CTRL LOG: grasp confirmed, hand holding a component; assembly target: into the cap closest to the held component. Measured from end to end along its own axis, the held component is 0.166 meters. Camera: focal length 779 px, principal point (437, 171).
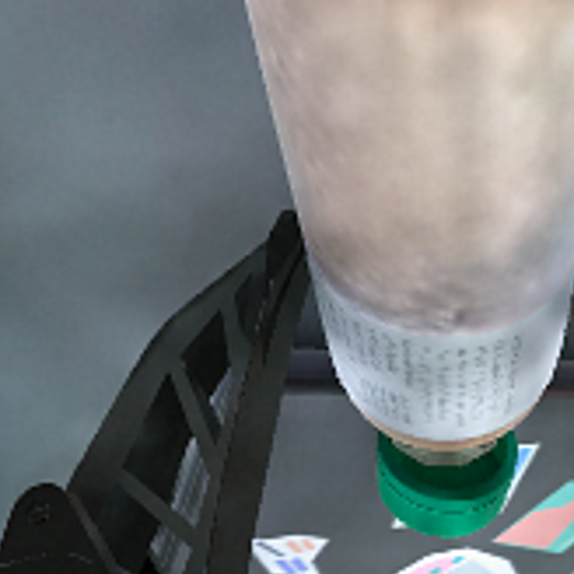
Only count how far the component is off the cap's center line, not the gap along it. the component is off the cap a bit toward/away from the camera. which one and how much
toward, 5 mm
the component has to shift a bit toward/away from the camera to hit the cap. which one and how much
away, 5 mm
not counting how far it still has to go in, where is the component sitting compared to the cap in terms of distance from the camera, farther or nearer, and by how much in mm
nearer, 5 mm
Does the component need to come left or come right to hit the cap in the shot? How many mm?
Right, 3 mm
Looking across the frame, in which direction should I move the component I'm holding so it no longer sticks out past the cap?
To the right.
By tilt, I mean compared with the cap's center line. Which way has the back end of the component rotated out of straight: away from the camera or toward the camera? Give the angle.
Toward the camera, 20°
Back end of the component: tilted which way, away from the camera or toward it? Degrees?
Toward the camera, 20°
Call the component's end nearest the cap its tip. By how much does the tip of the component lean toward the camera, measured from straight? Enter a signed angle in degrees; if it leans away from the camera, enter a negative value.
-20°
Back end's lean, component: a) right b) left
b
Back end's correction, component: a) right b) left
a
